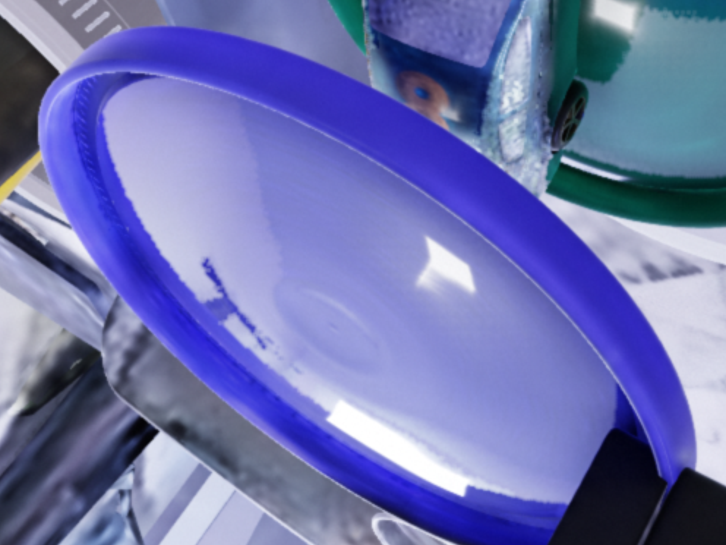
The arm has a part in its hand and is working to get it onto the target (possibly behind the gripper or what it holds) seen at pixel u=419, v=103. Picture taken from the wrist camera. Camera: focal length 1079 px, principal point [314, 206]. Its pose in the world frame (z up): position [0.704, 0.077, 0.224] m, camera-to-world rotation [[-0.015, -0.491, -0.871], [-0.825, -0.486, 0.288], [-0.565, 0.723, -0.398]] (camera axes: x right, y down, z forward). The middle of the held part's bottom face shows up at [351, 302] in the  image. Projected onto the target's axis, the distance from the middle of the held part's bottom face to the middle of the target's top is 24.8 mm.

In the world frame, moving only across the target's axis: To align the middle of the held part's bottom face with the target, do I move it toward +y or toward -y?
+y
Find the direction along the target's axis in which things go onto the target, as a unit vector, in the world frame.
[0.00, 0.00, -1.00]
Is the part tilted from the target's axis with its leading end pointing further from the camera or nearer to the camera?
further
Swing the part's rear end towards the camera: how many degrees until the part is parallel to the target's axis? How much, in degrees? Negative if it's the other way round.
-4
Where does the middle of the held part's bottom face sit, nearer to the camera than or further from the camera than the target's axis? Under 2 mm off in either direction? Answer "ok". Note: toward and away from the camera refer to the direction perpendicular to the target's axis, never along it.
further
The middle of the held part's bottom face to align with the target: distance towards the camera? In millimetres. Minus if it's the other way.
6.2
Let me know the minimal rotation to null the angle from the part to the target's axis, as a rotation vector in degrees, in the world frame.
[0, -4, 0]
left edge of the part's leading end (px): [73, 89]
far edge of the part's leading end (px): [277, 389]
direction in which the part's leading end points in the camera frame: [0.56, -0.69, 0.46]
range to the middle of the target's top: 13.8 cm
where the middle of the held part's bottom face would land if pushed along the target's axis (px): [455, 160]
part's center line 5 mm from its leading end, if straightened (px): [328, 334]
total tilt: 4°
